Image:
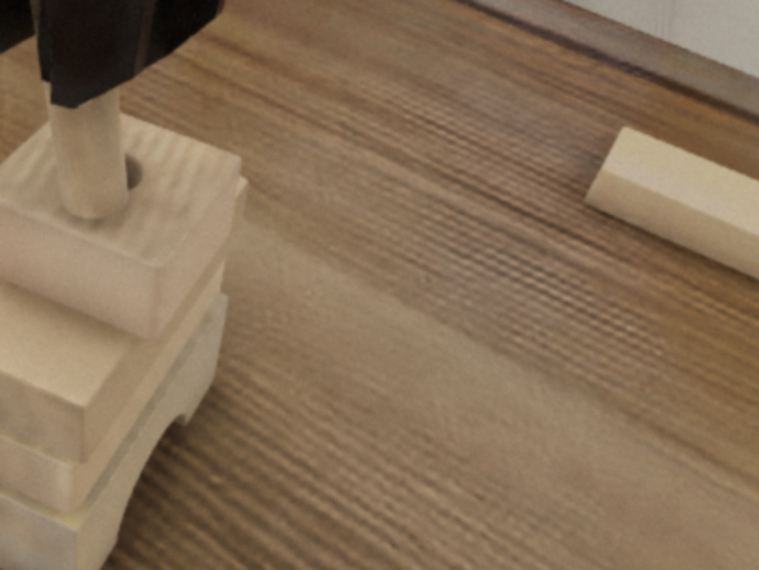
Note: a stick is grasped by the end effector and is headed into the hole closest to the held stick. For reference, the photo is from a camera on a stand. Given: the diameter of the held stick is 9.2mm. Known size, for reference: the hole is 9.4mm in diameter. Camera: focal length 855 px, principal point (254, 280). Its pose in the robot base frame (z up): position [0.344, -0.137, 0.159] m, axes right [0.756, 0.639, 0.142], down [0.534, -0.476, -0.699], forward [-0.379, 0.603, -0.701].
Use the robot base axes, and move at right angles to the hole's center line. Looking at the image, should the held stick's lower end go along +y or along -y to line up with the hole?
+y
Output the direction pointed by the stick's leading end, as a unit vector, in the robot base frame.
[0.12, 0.05, -0.99]
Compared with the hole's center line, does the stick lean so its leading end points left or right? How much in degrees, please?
right, 6.5°
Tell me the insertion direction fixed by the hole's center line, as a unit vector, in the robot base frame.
[0.00, 0.00, -1.00]
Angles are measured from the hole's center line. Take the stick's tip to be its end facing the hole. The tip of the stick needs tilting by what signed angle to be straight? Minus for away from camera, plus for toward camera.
-3.0°
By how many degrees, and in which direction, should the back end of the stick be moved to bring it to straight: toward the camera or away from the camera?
3.0°, toward the camera
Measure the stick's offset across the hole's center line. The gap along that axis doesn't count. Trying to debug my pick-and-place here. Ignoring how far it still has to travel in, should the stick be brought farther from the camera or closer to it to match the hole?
Farther
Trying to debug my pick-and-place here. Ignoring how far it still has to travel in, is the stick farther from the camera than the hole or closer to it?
Closer
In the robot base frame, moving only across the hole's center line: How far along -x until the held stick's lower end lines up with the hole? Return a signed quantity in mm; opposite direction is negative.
+4.8
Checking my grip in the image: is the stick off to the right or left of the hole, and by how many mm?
Left, 2.0 mm
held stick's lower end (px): (95, 200)
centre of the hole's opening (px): (110, 169)
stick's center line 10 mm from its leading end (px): (88, 140)
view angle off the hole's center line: 51.6°
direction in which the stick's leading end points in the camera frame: [-0.02, 0.73, 0.68]
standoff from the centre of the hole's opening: 1.2 mm
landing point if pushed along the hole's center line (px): (95, 206)
